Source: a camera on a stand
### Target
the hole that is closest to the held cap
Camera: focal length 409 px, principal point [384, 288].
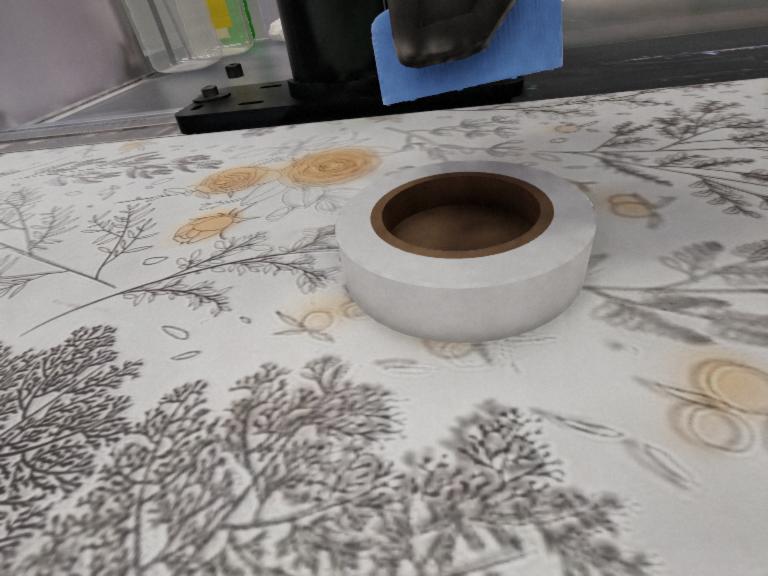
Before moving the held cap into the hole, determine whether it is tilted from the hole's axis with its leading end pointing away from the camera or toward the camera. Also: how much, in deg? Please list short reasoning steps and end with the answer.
If it were straight, the held cap would be seen about 77° from end-on
It's seen about 90° from end-on
Its top leans 90 - 77 = 13° away from the camera, so its leading end points toward the camera
=> Toward, 13°

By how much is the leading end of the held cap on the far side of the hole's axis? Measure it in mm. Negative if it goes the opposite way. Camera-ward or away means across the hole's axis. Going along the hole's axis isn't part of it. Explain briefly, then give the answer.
Leading end at [468, 88], hole at [458, 208]
Gap along the axis ≈ 26.0 mm
Pushed straight in, it lands at [467, 212]
Its miss has a component of 4.5 px toward the camera
Scale that way ≈ 2.09 px/mm
Offset = 4.5 / 2.09 = 2.2 mm
=> -2.2

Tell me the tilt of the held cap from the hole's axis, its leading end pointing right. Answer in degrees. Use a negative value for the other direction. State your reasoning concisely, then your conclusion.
Leading end at [468, 88]
10 mm back along its center line: [462, 26]
If it were straight, that would be at [469, 25]
The difference has a component of 6.8 px left
At about 5.86 px/mm, that's 6.8 / 5.86 = 1.2 mm
Its top leans asin(1.2 / 10) = 7° that way, so its leading end points right
=> 7
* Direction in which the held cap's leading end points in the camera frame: [0.20, 0.89, 0.40]
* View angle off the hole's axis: 62°
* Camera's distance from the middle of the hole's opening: 9.8 cm
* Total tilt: 14°
